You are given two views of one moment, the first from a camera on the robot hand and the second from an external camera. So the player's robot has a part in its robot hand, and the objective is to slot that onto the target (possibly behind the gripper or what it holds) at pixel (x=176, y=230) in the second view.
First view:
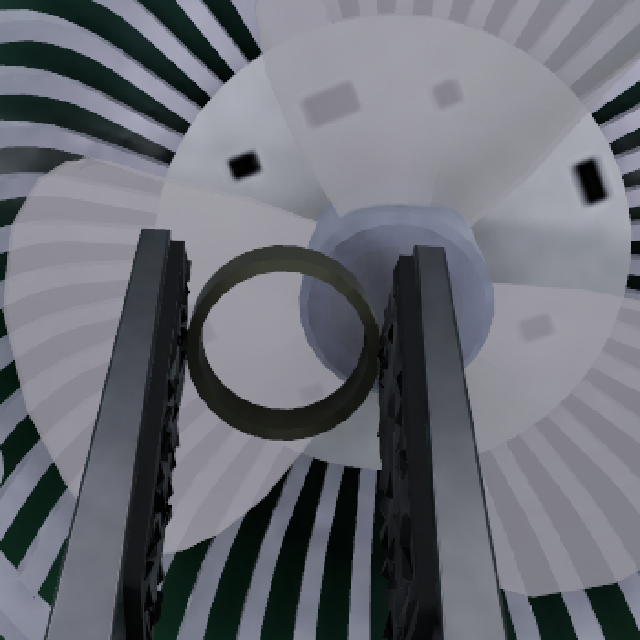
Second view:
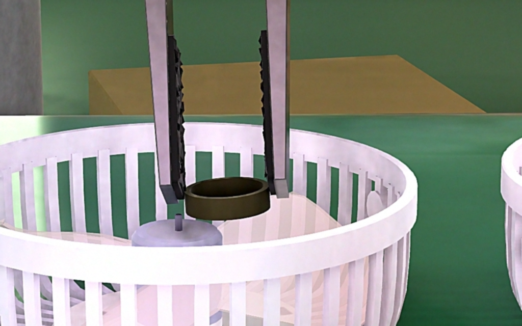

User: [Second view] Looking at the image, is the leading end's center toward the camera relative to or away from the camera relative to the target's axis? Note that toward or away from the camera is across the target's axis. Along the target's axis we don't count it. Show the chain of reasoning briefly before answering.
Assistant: The second view: leading end at [228, 208], target at [176, 230]
The first view: leading end at [282, 334], target at [396, 309]
Let g be the gap along the axis, d the offset away from the second view's camera, and s the offset to the right in the second view
s ≈ 17.2 mm
In the second view it looks 7.1 mm out along the axis: 0.96 g + 0.29 d = 7.1
In the first view it looks 2.1 mm out along the axis: 0.31 g + 0.94 d - 0.13 s = 2.1
Solving: g = 6.7 mm, d = 2.4 mm
Final answer: Away
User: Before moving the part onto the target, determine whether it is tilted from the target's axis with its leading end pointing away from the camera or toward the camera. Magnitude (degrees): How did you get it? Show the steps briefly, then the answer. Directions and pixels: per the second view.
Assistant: If it were straight, the part would be seen about 74° from end-on
It's seen about 75° from end-on
Its rear end leans 75 - 74 = 1° away from the camera, so its leading end points toward the camera
Final answer: Toward, 1°
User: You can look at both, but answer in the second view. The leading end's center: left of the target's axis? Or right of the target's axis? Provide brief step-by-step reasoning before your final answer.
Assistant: Leading end at [228, 208], target at [176, 230]
Gap along the axis ≈ 6.7 mm
Pushed straight on, it lands at [228, 228]
Its miss has a component of 51.4 px right
Scale that way ≈ 2.98 px/mm
Offset = 51.4 / 2.98 = 17.2 mm
Final answer: Right
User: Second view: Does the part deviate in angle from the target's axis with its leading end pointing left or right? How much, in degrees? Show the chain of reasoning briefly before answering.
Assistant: Leading end at [228, 208]
10 mm back along its center line: [226, 180]
If it were straight, that would be at [228, 180]
The difference has a component of 1.9 px left
At about 2.99 px/mm, that's 1.9 / 2.99 = 0.6 mm
Its rear end leans asin(0.6 / 10) = 3° that way, so its leading end points right
Final answer: Right, 3°
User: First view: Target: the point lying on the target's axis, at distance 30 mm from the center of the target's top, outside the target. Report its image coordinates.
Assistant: [404, 379]
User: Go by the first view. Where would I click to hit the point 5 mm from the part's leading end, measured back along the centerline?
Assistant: [282, 346]
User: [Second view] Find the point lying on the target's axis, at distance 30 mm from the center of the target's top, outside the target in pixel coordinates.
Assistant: [175, 144]
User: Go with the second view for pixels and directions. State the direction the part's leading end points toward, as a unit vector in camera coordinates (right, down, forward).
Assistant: [0.06, 0.97, 0.24]
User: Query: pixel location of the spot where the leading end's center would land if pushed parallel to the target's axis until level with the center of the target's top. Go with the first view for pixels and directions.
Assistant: [285, 320]
